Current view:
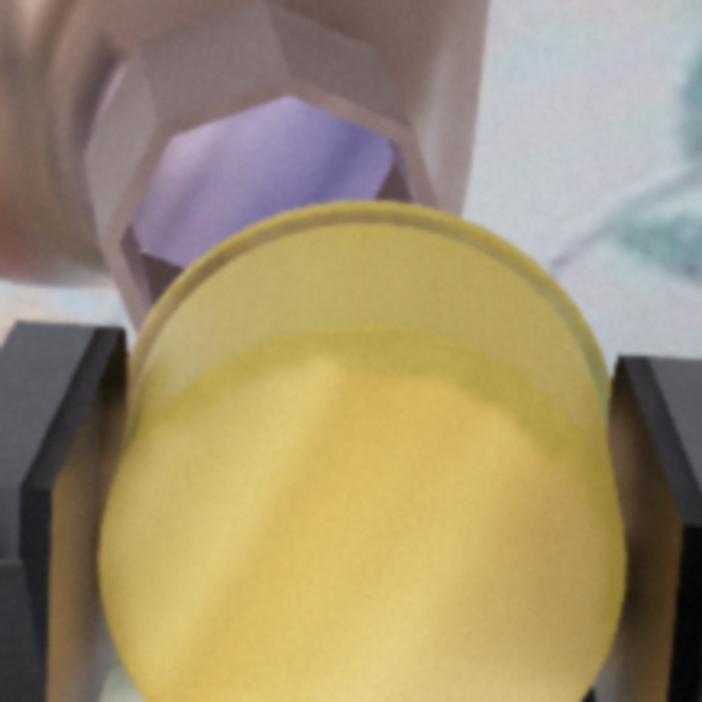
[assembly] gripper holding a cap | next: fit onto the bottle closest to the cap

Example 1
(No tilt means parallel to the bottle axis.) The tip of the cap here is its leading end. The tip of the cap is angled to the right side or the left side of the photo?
It is angled to the right side.

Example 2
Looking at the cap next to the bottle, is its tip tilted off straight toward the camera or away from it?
Its tip is tilted off away from the camera.

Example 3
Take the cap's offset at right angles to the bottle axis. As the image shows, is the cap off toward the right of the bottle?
Yes

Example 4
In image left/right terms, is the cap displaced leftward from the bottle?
No

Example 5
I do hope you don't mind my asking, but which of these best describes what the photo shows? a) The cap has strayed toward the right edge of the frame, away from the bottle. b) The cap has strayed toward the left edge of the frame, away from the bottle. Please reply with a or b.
a
